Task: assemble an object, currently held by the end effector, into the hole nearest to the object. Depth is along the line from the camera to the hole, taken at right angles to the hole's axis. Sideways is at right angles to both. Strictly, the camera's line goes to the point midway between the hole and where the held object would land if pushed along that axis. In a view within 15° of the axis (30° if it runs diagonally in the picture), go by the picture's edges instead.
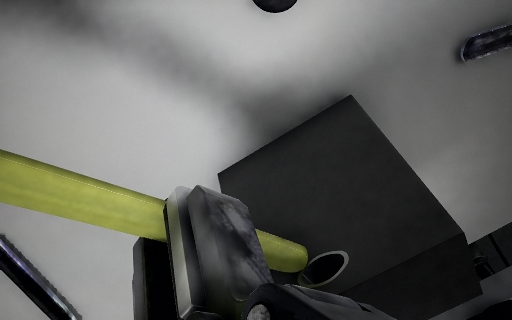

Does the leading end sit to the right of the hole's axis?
no
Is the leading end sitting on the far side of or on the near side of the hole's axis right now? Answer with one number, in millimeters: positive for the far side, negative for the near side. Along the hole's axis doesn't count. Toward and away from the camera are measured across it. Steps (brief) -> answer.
Leading end at (300,261), hole at (322,268)
Gap along the axis ≈ 2.0 mm
Pushed straight in, it lands at (302,263)
Its miss has a component of 17.5 px to the far side
Scale that way ≈ 2.45 px/mm
Offset = 17.5 / 2.45 = 7.1 mm
=> 7.1
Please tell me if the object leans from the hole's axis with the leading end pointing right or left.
right
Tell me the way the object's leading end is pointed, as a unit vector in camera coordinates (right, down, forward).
[0.76, 0.34, 0.55]
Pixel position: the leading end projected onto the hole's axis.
(320,266)
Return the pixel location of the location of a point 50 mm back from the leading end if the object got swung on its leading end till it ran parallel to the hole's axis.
(225,180)
